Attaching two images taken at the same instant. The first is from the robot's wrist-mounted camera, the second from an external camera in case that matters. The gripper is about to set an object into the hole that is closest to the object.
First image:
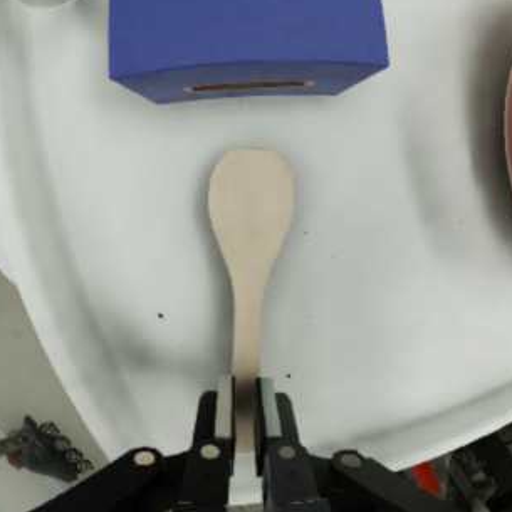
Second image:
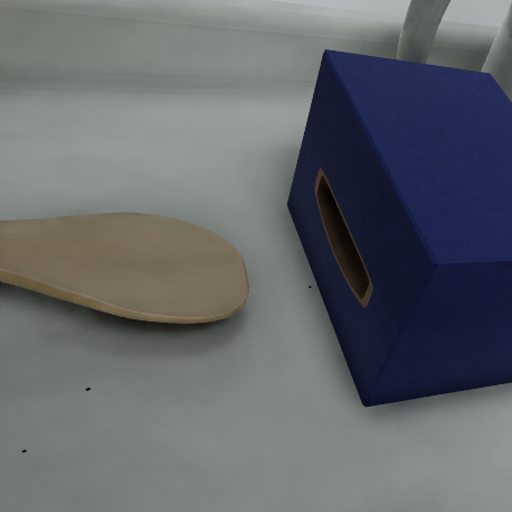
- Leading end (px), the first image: [253, 147]
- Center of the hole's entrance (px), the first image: [249, 85]
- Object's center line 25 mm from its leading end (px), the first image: [250, 218]
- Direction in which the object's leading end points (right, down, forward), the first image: [0.03, -0.98, -0.18]
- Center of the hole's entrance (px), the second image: [339, 238]
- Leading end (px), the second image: [247, 278]
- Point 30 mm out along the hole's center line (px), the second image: [204, 241]
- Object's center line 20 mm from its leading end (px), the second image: [153, 267]
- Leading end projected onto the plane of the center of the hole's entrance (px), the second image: [328, 274]
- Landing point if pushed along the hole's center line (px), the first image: [249, 92]
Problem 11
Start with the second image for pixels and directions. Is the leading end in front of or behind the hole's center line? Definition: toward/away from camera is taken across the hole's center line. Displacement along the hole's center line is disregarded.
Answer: Behind
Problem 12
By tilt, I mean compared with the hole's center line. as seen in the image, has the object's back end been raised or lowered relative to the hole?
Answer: it's been raised.
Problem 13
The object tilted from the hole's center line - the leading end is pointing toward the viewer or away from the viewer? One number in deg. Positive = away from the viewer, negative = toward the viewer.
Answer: 2
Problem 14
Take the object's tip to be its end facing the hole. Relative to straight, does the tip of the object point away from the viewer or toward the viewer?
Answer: away
